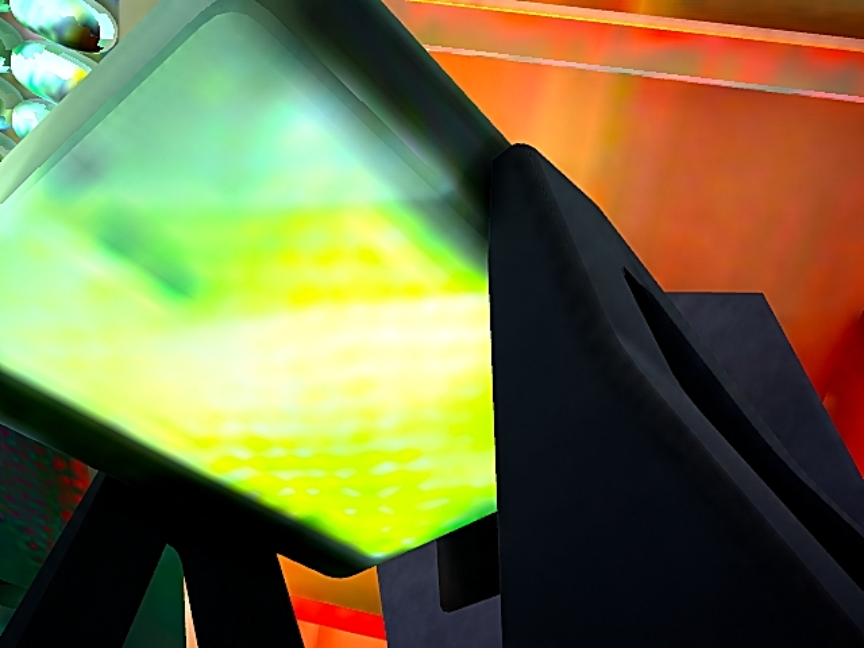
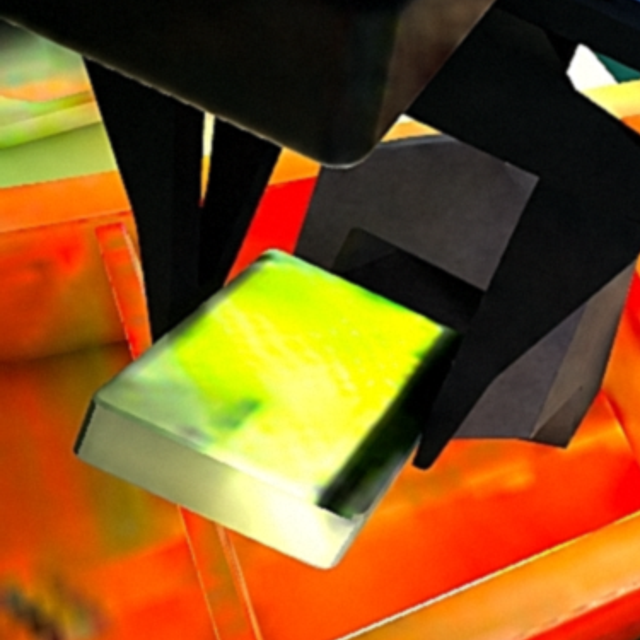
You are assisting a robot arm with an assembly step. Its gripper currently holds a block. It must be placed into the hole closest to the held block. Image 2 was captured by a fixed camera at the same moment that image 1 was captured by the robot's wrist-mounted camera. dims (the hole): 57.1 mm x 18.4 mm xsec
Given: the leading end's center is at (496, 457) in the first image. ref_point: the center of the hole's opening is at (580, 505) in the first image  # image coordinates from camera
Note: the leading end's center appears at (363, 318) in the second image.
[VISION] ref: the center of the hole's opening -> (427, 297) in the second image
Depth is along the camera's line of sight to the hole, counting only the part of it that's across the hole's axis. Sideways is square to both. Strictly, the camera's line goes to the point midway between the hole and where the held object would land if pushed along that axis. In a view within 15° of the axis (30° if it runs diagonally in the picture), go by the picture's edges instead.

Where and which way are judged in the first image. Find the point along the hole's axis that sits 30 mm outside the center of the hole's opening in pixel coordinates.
(501, 444)
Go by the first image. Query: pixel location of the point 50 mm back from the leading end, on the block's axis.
(185, 230)
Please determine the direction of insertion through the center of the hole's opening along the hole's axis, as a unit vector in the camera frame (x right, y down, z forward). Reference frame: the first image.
[0.49, 0.45, 0.75]
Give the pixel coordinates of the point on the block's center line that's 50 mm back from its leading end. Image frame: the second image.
(249, 441)
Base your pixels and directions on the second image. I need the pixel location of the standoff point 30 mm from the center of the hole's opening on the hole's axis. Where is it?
(370, 327)
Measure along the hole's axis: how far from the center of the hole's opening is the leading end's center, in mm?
34.5 mm
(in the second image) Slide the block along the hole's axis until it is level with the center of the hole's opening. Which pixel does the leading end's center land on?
(430, 284)
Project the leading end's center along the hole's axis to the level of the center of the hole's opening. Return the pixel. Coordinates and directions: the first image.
(589, 526)
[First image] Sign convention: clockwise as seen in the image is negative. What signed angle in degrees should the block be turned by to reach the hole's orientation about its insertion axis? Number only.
2
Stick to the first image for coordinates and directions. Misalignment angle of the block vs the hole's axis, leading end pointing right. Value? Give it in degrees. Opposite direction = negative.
+10
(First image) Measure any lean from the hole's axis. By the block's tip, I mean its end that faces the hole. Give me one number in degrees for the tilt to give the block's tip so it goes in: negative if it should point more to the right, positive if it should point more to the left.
+10°
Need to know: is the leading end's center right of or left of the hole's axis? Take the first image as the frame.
Right
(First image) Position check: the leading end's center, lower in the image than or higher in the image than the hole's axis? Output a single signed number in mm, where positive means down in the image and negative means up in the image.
+3.7
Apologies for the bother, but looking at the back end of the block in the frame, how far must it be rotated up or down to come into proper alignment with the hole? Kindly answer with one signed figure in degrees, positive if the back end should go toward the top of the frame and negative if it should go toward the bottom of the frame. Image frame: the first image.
-9°
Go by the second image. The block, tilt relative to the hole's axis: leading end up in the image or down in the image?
Up
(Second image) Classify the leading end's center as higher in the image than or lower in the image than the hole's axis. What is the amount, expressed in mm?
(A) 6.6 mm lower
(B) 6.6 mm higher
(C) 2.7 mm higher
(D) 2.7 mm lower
C
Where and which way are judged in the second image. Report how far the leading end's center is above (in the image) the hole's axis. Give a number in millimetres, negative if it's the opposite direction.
+2.7
